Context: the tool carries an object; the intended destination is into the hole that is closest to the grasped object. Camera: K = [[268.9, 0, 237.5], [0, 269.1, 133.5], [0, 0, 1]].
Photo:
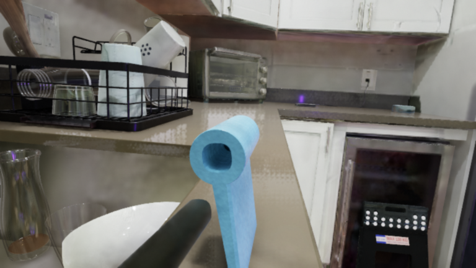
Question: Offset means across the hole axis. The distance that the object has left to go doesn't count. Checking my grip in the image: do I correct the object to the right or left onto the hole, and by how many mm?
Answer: Left, 1 mm

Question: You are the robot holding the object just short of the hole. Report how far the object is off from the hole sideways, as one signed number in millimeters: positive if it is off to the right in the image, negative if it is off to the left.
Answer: +1 mm

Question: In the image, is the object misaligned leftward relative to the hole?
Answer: No

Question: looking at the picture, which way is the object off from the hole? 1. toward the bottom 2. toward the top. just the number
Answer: 1

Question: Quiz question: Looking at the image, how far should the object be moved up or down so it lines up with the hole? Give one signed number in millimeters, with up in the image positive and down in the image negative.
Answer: +10 mm

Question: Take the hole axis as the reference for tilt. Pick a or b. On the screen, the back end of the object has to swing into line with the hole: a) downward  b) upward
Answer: a

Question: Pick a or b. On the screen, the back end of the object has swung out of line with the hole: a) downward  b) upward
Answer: b

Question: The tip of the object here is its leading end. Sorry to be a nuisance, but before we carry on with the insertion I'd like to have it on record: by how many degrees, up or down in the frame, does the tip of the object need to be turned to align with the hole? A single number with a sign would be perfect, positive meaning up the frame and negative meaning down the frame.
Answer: +6°
